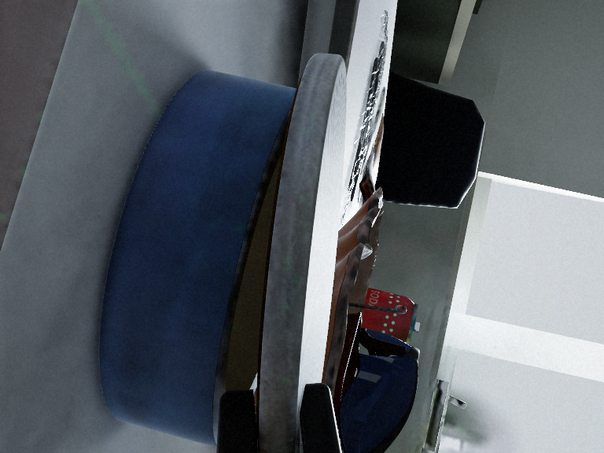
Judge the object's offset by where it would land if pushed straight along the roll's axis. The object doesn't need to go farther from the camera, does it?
Yes, it does.
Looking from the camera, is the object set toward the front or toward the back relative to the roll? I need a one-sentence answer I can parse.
It is set toward the front.
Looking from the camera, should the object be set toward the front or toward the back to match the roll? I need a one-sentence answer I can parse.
It should be set toward the back.
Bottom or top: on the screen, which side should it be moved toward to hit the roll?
bottom
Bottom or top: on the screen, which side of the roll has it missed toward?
top
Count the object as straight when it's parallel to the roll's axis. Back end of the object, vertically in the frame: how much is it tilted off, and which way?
8°, up
